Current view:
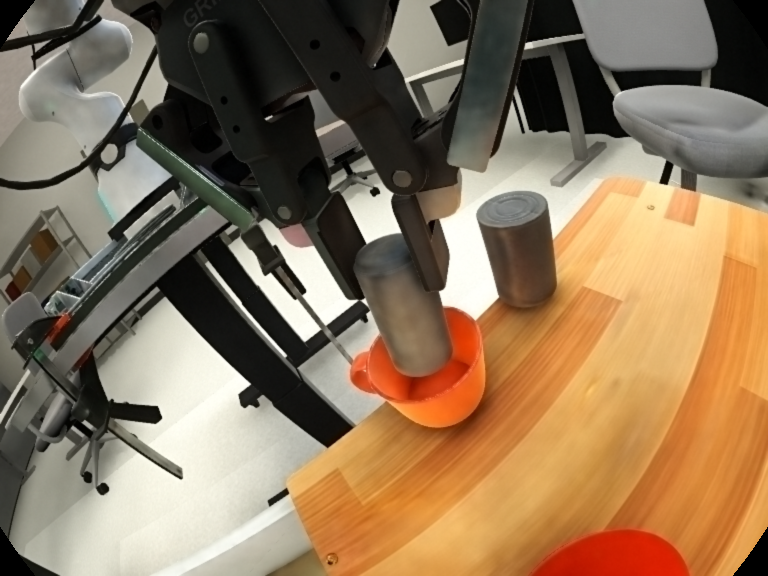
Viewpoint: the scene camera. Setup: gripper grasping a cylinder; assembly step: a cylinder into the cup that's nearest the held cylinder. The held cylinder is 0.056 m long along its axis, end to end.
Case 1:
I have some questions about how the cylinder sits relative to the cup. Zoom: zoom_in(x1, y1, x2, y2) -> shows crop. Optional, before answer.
zoom_in(310, 220, 600, 510)
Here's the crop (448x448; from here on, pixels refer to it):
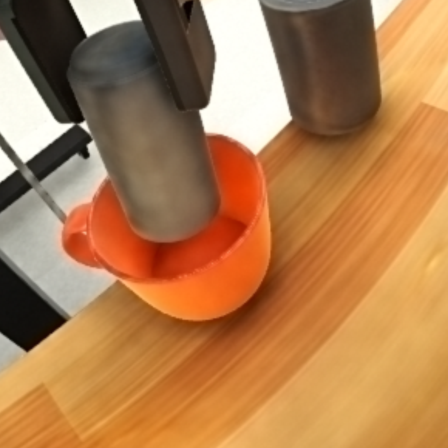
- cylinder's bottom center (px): (174, 207)
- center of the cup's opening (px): (171, 199)
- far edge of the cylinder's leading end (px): (159, 179)
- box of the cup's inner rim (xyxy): [90, 135, 258, 277]
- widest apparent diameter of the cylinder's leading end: 96 px
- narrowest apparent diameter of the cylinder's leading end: 66 px
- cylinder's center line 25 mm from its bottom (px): (152, 142)
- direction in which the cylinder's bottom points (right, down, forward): [0.31, 0.81, 0.50]
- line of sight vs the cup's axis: 44 degrees
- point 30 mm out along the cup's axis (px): (133, 130)
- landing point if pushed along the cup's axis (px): (176, 210)
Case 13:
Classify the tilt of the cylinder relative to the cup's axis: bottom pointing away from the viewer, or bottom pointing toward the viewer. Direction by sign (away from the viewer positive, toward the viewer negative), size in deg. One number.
-3
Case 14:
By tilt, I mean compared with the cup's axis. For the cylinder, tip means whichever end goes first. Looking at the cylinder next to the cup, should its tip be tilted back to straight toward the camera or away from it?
Its tip should be tilted back away from the camera.
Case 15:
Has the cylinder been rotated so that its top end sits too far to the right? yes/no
yes
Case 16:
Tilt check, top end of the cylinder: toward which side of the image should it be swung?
Left
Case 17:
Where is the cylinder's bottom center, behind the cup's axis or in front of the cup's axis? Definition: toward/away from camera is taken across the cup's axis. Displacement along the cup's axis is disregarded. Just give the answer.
in front
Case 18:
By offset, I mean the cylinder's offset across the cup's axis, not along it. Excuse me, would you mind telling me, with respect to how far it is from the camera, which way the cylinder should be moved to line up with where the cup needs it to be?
Farther from the camera
